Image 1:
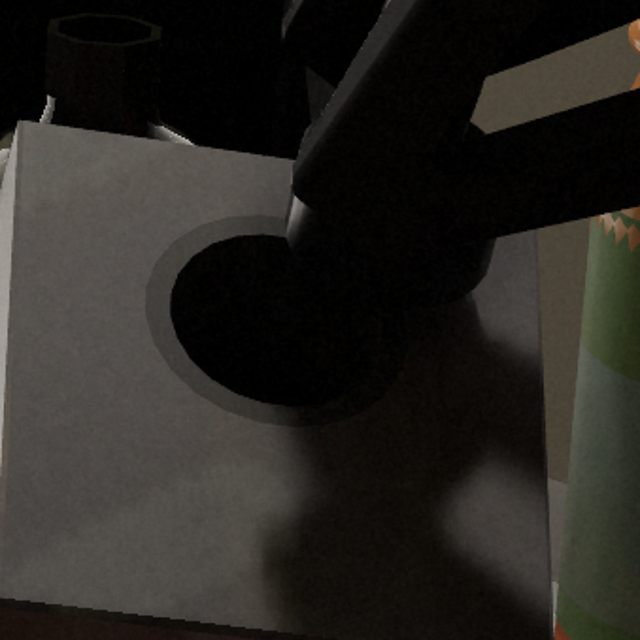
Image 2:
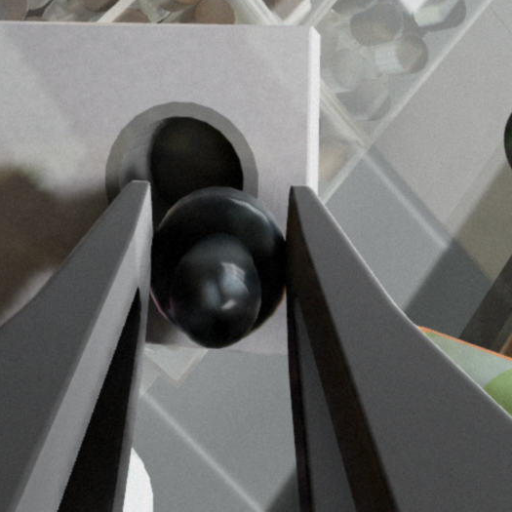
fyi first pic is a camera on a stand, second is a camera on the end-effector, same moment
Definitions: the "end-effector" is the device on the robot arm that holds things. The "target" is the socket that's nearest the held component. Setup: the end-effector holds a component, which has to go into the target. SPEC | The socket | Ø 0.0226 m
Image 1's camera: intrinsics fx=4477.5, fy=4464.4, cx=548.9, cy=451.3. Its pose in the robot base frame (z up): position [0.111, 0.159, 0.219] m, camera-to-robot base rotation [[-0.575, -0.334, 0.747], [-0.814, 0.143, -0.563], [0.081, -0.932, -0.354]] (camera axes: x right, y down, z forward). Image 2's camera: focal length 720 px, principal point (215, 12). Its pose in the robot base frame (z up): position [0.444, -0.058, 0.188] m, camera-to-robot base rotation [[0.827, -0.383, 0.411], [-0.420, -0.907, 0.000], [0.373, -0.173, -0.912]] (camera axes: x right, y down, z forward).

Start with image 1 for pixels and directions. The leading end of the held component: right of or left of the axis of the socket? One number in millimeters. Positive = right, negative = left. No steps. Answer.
8.2
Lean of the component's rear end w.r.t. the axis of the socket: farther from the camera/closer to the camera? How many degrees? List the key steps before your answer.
If it were straight, the component would be seen about 42° from end-on
It's seen about 49° from end-on
Its rear end leans 49 - 42 = 7° farther from the camera, so its leading end points closer to the camera
So: Farther, 7°
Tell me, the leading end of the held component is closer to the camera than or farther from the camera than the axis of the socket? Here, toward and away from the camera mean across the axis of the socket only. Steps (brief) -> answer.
Image 1: leading end at (387, 245), socket at (277, 319)
Image 2: leading end at (219, 252), socket at (180, 180)
Let g be the gap along the axis, d the offset away from image 1's camera, and s the offset to the right in image 1
s ≈ 8.2 mm
In image 1 it looks 11.1 mm out along the axis: 0.65 g + 0.76 d - 0.01 s = 11.1
In image 2 it looks 1.2 mm out along the axis: 0.27 g - 0.59 d + 0.76 s = 1.2
Solving: g = 4.7 mm, d = 10.7 mm
So: Farther
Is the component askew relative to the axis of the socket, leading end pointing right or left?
Right
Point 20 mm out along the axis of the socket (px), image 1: (319, 198)
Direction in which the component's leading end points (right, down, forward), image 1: [-0.19, 0.71, 0.68]
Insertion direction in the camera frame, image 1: [-0.26, 0.59, 0.77]
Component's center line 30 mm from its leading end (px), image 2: (215, 300)
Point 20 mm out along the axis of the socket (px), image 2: (150, 201)
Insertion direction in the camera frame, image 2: [0.18, 0.07, 0.98]
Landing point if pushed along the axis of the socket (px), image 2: (223, 245)
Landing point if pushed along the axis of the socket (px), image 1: (376, 273)
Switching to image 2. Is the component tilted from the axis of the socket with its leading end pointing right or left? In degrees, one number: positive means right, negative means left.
-9
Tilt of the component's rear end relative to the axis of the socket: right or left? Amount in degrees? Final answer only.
Right, 9°
